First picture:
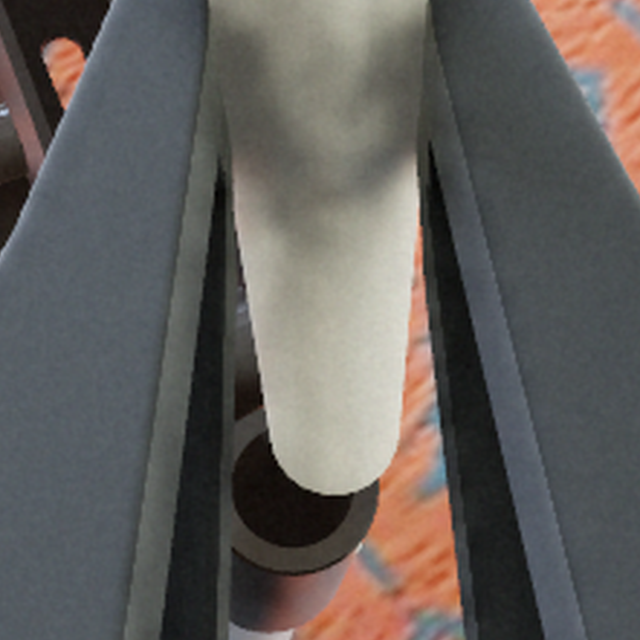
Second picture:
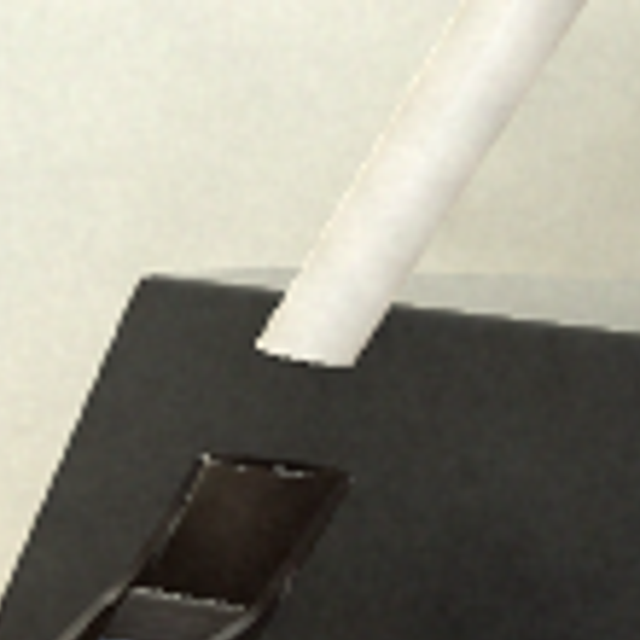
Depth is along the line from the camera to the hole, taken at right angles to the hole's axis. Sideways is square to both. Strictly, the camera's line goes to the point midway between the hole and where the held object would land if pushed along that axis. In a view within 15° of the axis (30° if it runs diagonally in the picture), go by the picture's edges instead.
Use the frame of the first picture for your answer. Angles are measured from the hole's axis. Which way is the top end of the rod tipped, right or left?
It's tipped left.
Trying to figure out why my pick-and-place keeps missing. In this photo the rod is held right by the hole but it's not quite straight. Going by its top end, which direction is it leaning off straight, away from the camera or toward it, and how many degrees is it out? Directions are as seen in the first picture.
Toward the camera, 3°
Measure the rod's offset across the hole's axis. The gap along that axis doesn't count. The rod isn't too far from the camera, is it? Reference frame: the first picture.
Yes, it is.
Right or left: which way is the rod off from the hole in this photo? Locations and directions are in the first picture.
It's off to the right.
